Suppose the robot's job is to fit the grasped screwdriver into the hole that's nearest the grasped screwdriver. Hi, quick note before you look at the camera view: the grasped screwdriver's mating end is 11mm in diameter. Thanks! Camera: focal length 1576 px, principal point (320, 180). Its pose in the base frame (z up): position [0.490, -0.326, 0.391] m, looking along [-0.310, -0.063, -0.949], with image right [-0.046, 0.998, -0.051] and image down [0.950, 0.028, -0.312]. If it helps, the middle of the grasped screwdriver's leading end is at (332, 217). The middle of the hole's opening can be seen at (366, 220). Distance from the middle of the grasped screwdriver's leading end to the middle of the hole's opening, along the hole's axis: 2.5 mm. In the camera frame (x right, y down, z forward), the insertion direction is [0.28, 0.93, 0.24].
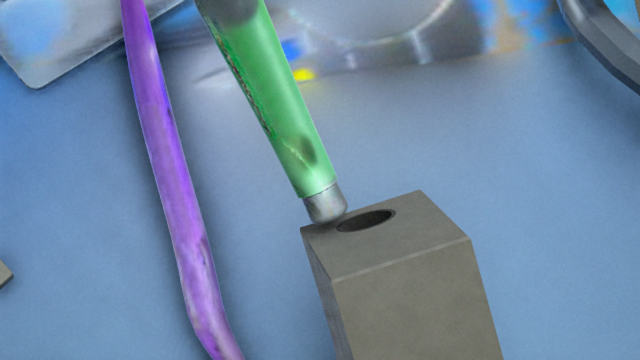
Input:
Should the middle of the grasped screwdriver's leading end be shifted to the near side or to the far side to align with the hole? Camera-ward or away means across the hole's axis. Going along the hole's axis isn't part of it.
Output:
near side
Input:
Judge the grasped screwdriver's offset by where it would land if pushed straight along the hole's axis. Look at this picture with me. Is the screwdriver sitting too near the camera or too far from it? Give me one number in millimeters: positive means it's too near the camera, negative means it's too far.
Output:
-1.6 mm
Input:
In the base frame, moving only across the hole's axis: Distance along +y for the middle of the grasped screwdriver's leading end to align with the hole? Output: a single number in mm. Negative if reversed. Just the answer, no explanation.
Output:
7.3
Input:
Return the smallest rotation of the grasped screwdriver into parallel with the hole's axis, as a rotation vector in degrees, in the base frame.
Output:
[-5, 0, -7]
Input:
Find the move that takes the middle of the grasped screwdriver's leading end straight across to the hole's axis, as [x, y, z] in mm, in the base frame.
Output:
[-1.5, 7.3, 1.7]
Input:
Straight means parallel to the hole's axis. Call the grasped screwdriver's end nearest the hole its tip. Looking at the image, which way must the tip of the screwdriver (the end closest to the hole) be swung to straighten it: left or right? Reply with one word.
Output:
left
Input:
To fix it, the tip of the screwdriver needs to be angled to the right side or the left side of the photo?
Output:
It needs to be angled to the left side.
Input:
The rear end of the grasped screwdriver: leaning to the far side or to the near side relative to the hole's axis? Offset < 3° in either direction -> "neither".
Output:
neither
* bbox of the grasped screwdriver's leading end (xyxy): [313, 208, 350, 227]
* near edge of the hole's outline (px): (368, 227)
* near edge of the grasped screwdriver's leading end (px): (333, 222)
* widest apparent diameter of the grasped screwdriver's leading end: 40 px
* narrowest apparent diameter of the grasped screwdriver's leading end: 9 px
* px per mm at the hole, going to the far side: 1.1
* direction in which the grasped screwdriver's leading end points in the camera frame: [0.42, 0.88, 0.21]
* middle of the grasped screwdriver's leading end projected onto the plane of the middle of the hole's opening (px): (335, 227)
